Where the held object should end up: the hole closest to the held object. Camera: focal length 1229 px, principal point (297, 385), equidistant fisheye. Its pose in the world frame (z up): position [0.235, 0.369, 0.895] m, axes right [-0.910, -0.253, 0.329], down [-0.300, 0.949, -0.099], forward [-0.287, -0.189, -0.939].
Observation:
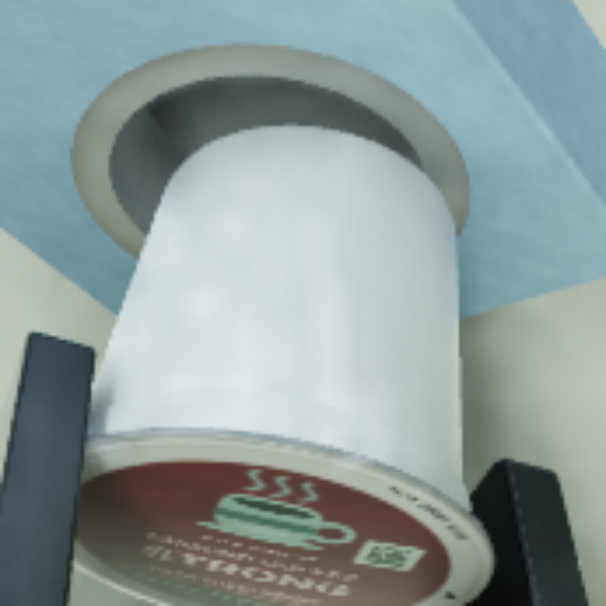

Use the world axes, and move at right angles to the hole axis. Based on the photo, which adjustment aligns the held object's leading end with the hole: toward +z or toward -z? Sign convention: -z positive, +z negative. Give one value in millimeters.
-0.8
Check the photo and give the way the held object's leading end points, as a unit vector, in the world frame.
[-0.01, -0.94, -0.34]
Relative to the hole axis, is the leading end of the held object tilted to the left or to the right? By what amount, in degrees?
right, 1°
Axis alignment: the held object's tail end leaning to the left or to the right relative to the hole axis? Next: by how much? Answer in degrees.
left, 1°
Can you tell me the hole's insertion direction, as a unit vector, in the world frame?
[0.00, -0.93, -0.36]
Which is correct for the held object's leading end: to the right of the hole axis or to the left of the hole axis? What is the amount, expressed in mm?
right, 5.6 mm
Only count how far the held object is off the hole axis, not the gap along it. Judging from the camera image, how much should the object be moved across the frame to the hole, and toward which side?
5.6 mm toward the left
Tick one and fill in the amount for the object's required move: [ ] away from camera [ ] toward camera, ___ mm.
Toward camera, 2.7 mm
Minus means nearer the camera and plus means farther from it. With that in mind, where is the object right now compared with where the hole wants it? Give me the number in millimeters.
+2.7 mm
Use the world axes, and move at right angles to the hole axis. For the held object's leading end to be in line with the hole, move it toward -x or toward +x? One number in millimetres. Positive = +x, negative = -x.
+6.2
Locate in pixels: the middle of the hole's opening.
(267, 190)
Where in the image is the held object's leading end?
(309, 219)
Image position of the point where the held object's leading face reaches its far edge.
(294, 299)
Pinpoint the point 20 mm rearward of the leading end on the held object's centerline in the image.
(286, 355)
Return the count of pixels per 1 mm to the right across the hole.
8.2
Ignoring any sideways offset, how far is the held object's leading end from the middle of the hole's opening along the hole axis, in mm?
1.2 mm
